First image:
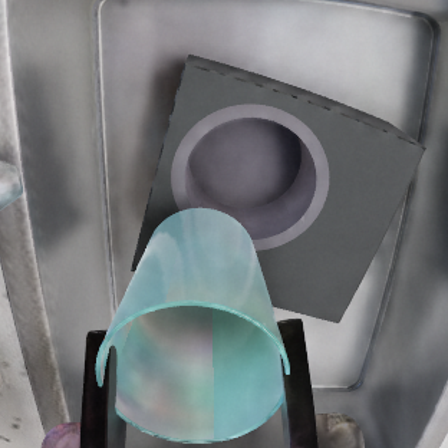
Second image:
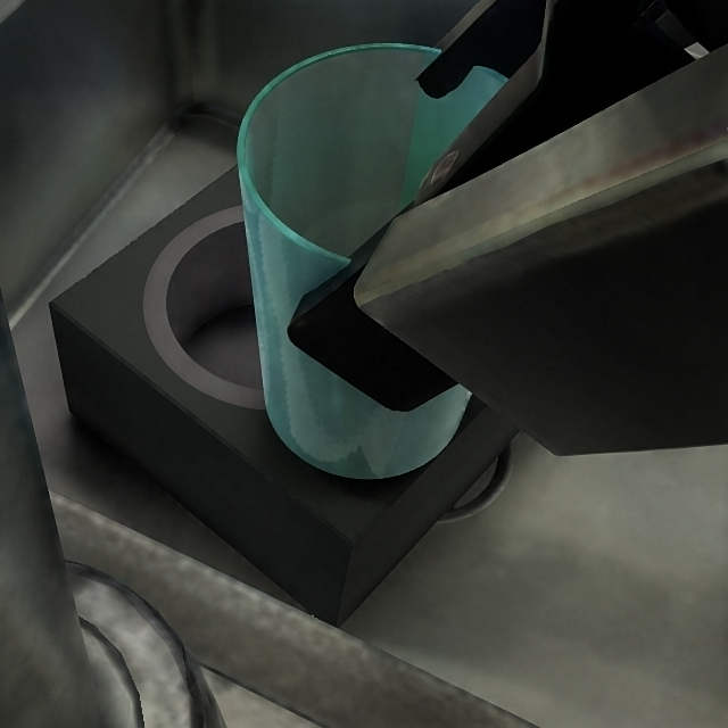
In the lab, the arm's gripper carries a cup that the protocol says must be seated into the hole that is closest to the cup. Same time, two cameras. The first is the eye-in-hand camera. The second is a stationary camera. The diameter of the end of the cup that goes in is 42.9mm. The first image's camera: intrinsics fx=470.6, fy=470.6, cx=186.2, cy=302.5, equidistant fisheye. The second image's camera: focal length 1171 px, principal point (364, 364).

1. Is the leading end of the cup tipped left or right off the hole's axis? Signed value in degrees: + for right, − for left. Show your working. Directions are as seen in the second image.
Leading end at (364, 395)
50 mm back along its center line: (388, 218)
If it were straight, that would be at (395, 219)
The difference has a component of 7.2 px left
At about 6.32 px/mm, that's 7.2 / 6.32 = 1.1 mm
Its back end leans asin(1.1 / 50) = 1° that way, so its leading end points right
Answer: 1
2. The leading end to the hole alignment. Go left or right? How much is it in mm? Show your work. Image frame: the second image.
Leading end at (364, 395), hole at (278, 299)
Gap along the axis ≈ 5.6 mm
Pushed straight in, it lands at (361, 411)
Its miss has a component of 95.7 px right
Scale that way ≈ 4.94 px/mm
Offset = 95.7 / 4.94 = 19.4 mm
Answer: Left, 19.4 mm
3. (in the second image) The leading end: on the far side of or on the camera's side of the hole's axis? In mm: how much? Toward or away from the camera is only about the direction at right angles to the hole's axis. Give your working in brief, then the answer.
The second image: leading end at (364, 395), hole at (278, 299)
The first image: leading end at (201, 255), hole at (251, 181)
Let g be the gap along the axis, d the offset away from the second image's camera, and s the offset to the right in the second image
s ≈ 19.4 mm
In the second image it looks -17.2 mm out along the axis: 0.62 g + 0.78 d - 0.05 s = -17.2
In the first image it looks -23.7 mm across the axis (right is positive): 1.0 d + 0.07 s = -23.7
Solving: g = 5.3 mm, d = -25.1 mm
Answer: Camera's side, 25.1 mm
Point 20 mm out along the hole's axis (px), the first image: (256, 203)
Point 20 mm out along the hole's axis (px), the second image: (282, 235)
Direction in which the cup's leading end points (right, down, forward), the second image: [-0.08, 0.58, 0.81]
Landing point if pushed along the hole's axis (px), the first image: (201, 248)
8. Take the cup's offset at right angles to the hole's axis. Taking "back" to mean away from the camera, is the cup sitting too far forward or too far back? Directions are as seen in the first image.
too far back
